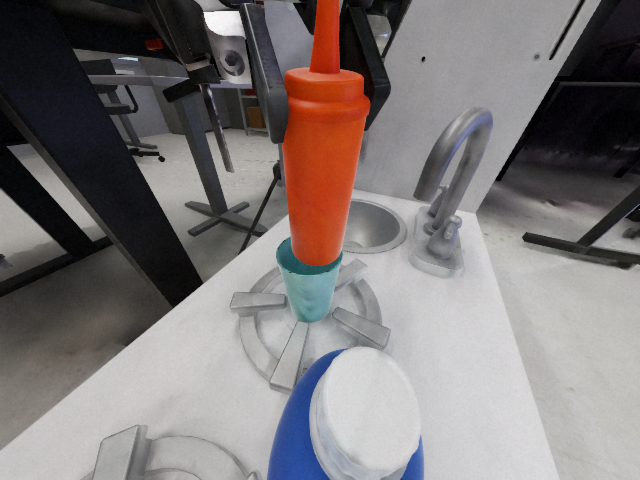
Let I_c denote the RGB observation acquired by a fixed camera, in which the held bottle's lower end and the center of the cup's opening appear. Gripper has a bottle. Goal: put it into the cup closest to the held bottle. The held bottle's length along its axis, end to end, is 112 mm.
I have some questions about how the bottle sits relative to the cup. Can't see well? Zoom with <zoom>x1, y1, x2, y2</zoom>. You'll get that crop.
<zoom>130, 10, 490, 370</zoom>
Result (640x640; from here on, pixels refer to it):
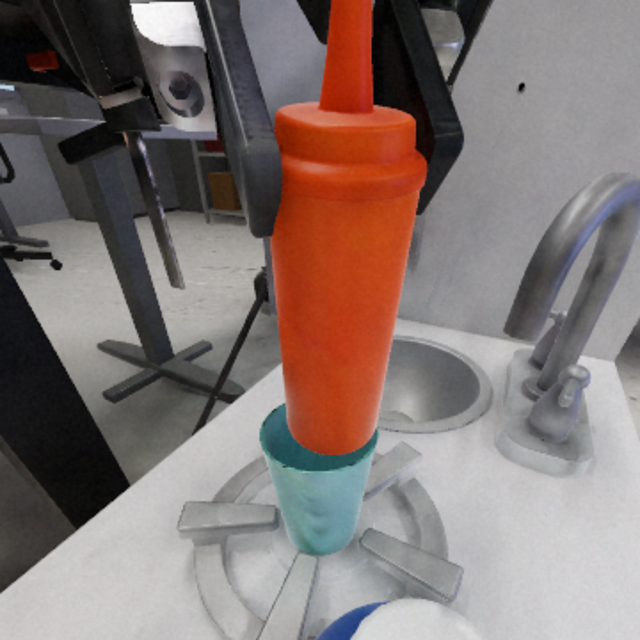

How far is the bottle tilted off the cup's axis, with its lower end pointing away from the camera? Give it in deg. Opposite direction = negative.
10

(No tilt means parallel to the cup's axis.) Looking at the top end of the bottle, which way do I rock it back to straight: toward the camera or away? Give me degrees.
Away from the camera, 10°

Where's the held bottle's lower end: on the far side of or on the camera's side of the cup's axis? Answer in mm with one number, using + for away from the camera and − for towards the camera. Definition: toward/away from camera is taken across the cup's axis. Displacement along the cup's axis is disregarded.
-2.7

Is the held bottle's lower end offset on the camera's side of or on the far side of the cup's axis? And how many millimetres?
Camera's side, 2.7 mm
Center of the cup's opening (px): (319, 429)
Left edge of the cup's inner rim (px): (262, 429)
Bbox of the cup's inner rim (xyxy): [262, 396, 375, 471]
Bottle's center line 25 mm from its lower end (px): (334, 372)
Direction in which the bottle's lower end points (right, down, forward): [-0.04, 0.67, 0.74]
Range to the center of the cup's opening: 14.3 cm
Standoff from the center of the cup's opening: 7.3 mm
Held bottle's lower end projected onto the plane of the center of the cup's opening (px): (331, 433)
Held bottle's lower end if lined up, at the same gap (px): (319, 415)
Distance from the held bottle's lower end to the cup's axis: 5.8 mm
